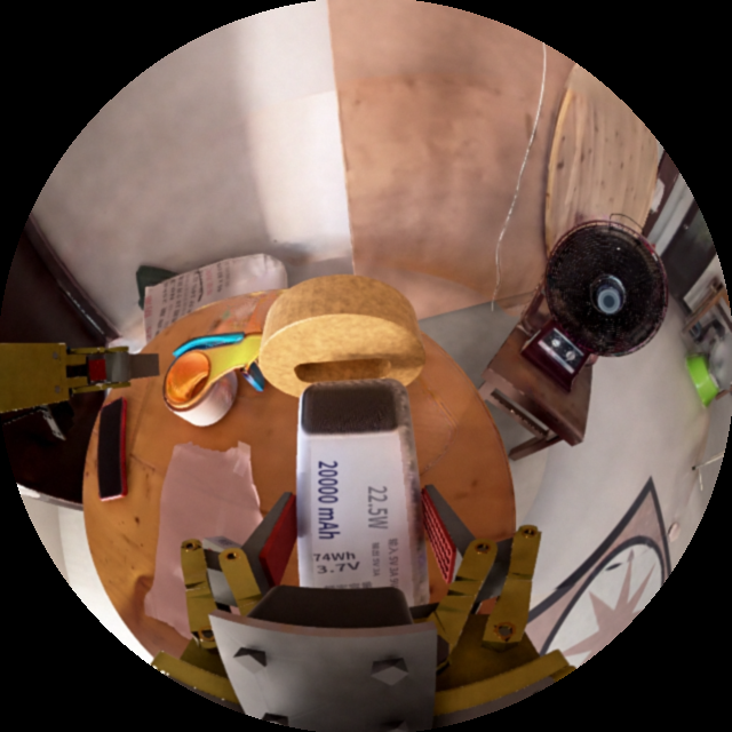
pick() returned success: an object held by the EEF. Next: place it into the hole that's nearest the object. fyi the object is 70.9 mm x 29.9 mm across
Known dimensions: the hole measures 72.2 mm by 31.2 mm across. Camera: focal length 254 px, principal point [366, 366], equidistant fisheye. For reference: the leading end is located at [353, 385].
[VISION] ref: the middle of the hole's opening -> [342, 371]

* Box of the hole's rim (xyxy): [294, 358, 390, 383]
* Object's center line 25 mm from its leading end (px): [355, 420]
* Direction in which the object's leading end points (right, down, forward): [-0.06, -0.85, 0.52]
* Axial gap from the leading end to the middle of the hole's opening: 17.6 mm
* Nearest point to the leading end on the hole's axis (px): [343, 392]
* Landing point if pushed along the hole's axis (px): [352, 363]
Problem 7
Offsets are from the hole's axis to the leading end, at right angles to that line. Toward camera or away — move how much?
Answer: 10.5 mm away from the camera.
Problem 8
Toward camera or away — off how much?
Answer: 10.5 mm toward the camera.
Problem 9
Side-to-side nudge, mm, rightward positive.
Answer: -7.5 mm
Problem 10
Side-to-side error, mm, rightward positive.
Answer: 7.5 mm
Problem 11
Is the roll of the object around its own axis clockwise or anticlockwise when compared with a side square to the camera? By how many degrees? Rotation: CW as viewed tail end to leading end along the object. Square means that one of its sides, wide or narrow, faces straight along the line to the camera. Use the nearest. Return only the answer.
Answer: 2 degrees anticlockwise
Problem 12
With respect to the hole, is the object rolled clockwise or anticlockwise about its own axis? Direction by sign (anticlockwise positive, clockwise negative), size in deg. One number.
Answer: 0
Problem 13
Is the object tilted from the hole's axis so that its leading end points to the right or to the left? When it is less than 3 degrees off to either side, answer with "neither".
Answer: neither
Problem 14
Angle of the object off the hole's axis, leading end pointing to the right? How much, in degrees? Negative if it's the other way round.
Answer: 1
